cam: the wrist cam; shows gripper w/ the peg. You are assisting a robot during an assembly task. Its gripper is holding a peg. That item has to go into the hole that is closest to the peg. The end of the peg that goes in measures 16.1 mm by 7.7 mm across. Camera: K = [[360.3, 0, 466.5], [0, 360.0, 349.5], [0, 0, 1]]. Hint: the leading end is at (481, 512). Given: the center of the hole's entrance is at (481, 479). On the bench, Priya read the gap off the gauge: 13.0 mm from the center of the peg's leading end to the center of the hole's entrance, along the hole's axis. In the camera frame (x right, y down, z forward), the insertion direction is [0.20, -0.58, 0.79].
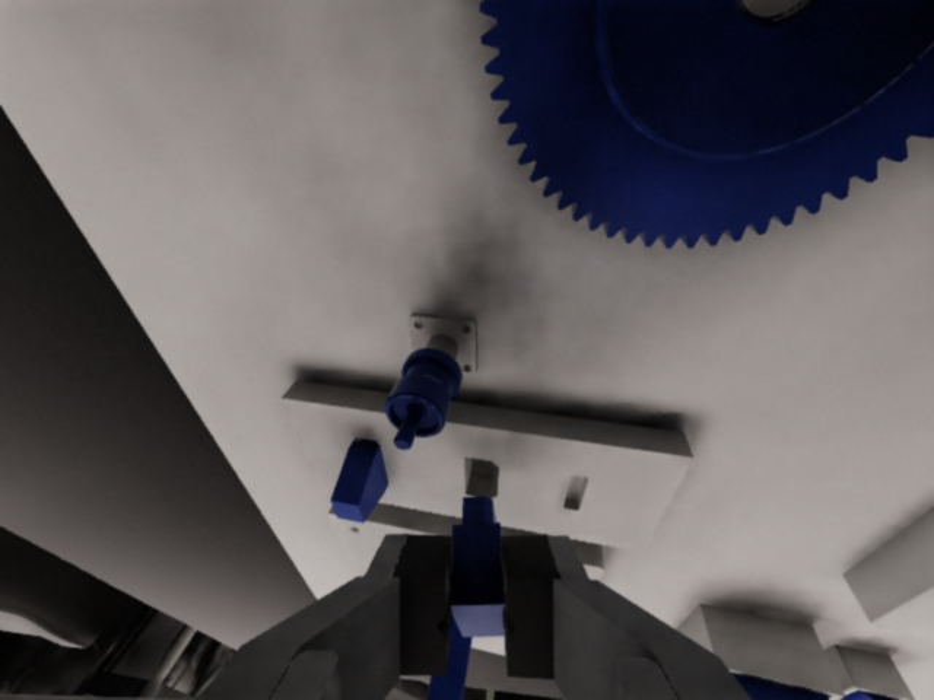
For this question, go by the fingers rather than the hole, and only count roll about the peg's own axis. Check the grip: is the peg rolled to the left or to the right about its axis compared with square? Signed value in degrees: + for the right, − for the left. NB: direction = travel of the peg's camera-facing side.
-7

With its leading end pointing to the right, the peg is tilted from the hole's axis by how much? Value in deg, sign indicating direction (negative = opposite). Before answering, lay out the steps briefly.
Leading end at (481, 512)
20 mm back along its center line: (481, 594)
If it were straight, that would be at (466, 591)
The difference has a component of 15.4 px to the right
At about 4.32 px/mm, that's 15.4 / 4.32 = 3.6 mm
Its tail end leans asin(3.6 / 20) = 10° that way, so its leading end points to the left
Final answer: -10

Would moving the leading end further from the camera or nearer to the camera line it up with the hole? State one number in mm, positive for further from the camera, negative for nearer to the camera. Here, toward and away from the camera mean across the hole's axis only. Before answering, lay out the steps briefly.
Leading end at (481, 512), hole at (481, 479)
Gap along the axis ≈ 13.0 mm
Pushed straight in, it lands at (488, 472)
Its miss has a component of 8.5 px nearer to the camera
Scale that way ≈ 1.91 px/mm
Offset = 8.5 / 1.91 = 4.5 mm
Final answer: +4.5

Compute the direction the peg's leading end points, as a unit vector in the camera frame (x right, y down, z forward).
[0.02, -0.60, 0.80]

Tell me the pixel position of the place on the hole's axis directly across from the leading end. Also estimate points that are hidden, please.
(473, 519)
